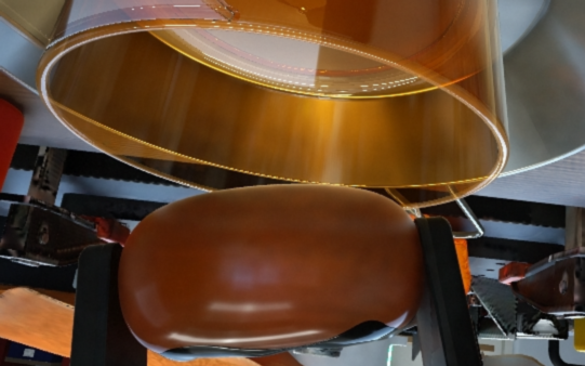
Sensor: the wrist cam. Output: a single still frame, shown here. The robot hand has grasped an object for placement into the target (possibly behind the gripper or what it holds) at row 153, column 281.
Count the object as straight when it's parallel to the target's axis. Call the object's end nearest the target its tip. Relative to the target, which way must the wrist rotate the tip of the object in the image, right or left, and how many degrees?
Right, 10 degrees
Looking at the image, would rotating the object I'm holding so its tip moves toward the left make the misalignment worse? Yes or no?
Yes
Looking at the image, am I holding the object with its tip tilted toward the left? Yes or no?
Yes
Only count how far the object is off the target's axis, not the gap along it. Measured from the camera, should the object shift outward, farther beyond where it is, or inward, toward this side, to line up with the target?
Inward
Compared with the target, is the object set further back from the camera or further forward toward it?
Further back
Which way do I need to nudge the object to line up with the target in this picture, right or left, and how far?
Left, 1.3 mm
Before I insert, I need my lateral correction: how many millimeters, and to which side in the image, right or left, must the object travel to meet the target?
1.3 mm, left
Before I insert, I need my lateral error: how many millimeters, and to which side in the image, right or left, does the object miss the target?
1.3 mm, right
